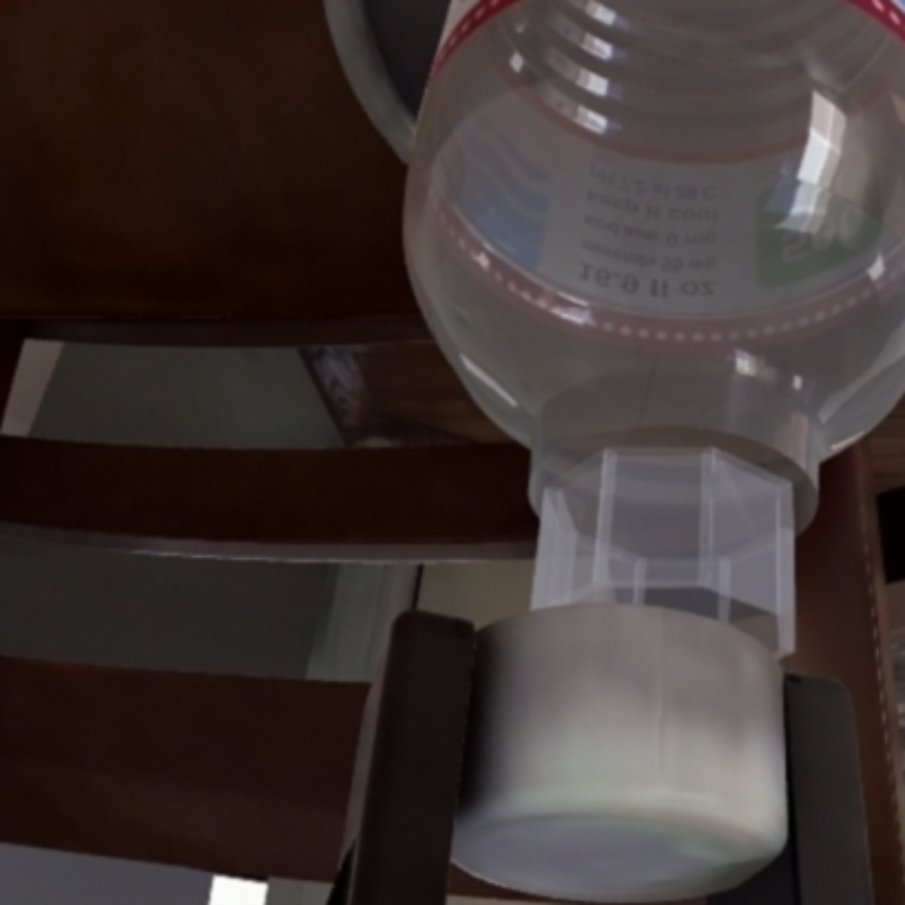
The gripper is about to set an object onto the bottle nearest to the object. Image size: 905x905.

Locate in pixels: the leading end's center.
[615, 684]

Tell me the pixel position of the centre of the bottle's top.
[666, 634]

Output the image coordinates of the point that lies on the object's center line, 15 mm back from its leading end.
[610, 841]

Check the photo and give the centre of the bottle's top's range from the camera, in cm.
10.6 cm

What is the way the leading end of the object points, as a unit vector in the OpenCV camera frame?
[0.01, -0.70, 0.71]

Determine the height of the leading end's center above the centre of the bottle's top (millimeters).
5 mm

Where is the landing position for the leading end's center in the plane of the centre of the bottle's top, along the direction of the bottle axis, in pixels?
[618, 637]

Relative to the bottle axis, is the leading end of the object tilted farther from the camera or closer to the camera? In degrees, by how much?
farther, 6.4°

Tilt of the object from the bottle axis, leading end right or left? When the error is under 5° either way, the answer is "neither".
neither

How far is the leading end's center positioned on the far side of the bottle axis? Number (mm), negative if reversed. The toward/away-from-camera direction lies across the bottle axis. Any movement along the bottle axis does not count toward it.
1

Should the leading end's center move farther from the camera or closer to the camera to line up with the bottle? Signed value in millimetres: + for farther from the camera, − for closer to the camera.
-1
